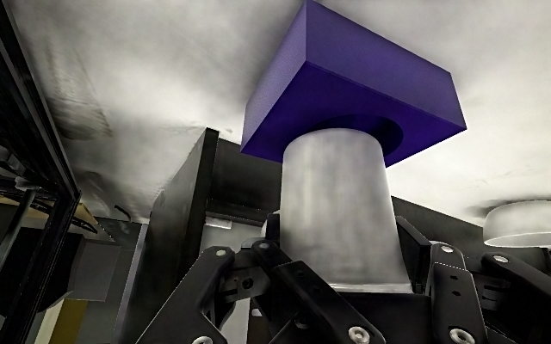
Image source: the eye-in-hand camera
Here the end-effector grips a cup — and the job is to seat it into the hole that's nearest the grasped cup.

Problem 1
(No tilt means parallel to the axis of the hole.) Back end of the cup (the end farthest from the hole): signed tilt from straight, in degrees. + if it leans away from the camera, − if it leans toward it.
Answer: 2°
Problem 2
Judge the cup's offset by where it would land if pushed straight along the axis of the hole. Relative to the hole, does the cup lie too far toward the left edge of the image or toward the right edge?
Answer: It lies too far toward the left edge.
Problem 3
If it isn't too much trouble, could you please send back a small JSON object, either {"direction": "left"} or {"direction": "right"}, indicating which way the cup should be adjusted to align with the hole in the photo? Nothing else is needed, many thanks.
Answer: {"direction": "right"}
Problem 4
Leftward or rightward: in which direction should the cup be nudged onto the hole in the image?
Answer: Rightward
